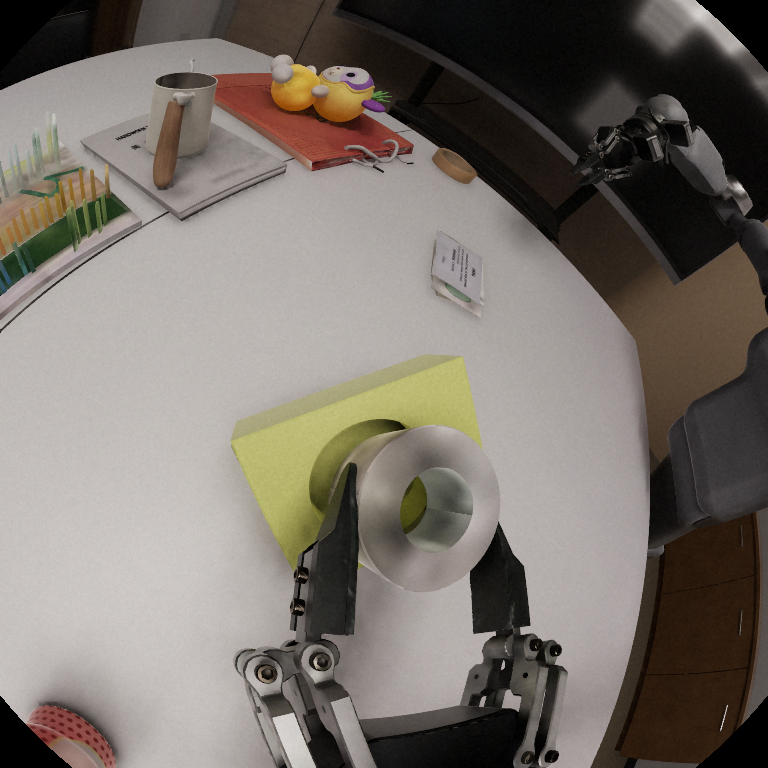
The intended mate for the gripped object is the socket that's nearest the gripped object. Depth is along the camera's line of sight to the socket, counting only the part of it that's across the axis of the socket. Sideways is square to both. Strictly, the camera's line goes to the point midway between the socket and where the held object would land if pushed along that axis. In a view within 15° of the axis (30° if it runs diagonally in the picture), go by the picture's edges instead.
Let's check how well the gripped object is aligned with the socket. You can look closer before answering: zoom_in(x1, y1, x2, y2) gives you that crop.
zoom_in(240, 360, 500, 620)
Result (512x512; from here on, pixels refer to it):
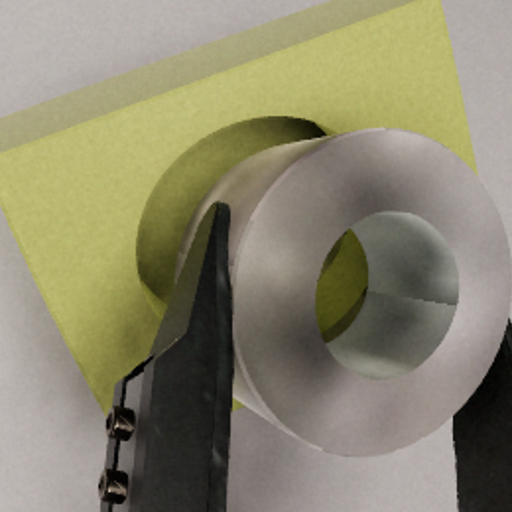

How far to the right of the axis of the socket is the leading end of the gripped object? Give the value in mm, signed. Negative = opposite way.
1.2

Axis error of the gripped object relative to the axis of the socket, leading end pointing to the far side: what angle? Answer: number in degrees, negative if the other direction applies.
10

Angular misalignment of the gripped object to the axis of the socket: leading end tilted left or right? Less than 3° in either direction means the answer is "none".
Left

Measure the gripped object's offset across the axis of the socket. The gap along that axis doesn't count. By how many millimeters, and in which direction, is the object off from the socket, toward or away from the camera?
5.2 mm away from the camera

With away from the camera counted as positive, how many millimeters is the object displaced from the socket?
5.2 mm

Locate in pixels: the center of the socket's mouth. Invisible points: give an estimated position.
(267, 244)

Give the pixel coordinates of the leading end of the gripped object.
(308, 280)

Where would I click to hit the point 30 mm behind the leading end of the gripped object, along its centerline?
(384, 294)

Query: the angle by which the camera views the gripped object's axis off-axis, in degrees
29°

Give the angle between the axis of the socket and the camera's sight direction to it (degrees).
30°

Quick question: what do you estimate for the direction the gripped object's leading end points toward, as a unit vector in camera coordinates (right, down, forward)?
[-0.44, 0.21, 0.88]

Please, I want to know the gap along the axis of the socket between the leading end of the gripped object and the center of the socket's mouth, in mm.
15.4 mm

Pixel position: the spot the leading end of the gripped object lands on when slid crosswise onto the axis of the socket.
(291, 269)

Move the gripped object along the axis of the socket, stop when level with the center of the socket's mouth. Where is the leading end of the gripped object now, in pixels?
(284, 254)

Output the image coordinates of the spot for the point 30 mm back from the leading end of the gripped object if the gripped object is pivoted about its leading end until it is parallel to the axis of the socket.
(370, 342)
